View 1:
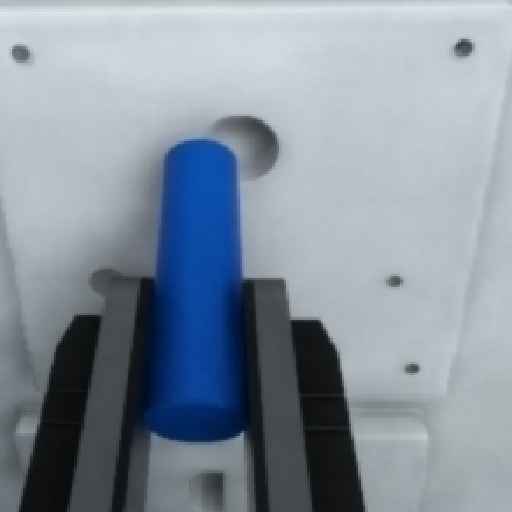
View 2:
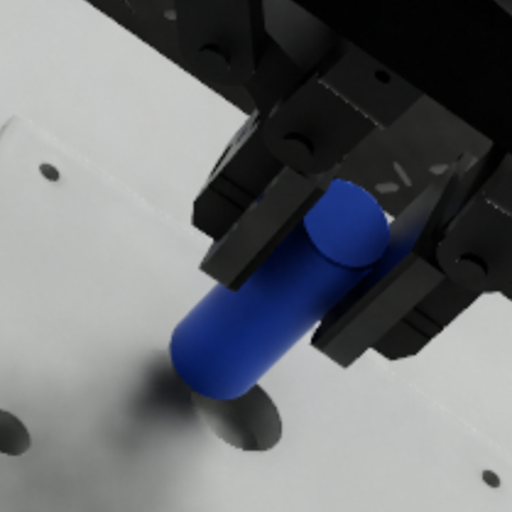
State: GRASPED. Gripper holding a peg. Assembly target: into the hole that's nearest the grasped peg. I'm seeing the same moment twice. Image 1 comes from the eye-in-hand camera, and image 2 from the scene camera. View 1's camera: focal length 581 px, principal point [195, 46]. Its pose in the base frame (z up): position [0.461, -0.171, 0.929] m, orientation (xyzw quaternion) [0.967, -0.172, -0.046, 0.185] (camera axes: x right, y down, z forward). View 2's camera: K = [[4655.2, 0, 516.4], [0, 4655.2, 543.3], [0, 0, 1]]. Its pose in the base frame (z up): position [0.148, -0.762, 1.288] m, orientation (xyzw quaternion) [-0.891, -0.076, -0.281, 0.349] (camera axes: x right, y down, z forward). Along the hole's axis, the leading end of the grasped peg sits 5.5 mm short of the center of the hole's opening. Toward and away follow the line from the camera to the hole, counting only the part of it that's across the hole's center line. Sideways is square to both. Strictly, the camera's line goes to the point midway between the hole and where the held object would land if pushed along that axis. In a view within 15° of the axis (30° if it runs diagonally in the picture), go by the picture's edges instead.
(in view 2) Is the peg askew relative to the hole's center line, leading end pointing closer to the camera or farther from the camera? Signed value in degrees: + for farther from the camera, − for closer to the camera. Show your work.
If it were straight, the peg would be seen about 52° from end-on
It's seen about 36° from end-on
Its back end leans 52 - 36 = 16° closer to the camera, so its leading end points farther from the camera
So: +16

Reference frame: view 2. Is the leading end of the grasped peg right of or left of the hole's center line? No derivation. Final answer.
left
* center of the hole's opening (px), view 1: [239, 150]
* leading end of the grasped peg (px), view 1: [200, 162]
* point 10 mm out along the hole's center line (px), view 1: [241, 177]
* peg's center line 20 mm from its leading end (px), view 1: [199, 246]
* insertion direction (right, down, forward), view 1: [0.03, -0.37, 0.93]
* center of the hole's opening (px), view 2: [236, 408]
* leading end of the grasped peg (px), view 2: [212, 357]
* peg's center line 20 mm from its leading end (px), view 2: [265, 304]
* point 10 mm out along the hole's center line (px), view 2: [268, 371]
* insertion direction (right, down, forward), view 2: [-0.55, 0.58, 0.60]
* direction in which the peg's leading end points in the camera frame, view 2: [-0.47, 0.39, 0.79]
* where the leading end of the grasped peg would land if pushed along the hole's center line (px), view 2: [195, 377]
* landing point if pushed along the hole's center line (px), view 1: [200, 148]

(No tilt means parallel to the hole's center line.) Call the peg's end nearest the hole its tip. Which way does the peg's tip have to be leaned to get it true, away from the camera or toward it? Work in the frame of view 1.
Away

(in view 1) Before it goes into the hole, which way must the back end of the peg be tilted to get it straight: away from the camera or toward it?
The back end must be tilted 16° toward the camera.

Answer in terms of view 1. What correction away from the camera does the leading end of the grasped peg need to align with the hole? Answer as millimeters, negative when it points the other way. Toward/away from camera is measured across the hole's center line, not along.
+0.6

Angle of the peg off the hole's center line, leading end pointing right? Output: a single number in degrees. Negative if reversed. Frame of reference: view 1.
0
